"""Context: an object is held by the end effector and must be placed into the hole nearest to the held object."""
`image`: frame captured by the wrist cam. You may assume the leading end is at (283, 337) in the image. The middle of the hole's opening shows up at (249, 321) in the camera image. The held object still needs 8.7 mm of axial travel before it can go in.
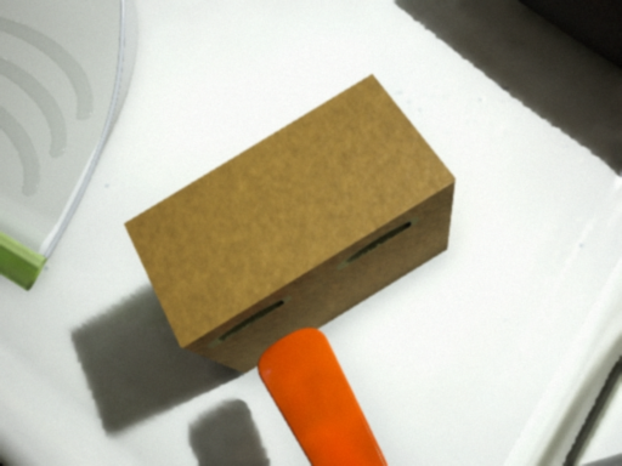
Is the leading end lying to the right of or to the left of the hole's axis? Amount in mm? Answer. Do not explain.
right, 6.6 mm
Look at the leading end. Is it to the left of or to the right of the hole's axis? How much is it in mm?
right, 6.6 mm
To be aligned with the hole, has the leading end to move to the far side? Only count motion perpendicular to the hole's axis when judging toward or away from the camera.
no
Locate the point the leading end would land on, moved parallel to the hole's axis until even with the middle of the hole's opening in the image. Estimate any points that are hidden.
(269, 313)
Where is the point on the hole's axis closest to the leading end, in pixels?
(262, 346)
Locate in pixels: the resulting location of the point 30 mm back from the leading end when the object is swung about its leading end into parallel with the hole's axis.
(333, 429)
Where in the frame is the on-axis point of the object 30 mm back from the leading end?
(331, 430)
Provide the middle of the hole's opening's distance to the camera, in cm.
17.1 cm
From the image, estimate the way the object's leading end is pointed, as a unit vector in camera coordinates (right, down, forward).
[-0.47, -0.79, 0.39]
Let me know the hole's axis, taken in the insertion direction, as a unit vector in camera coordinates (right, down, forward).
[-0.49, -0.78, 0.39]
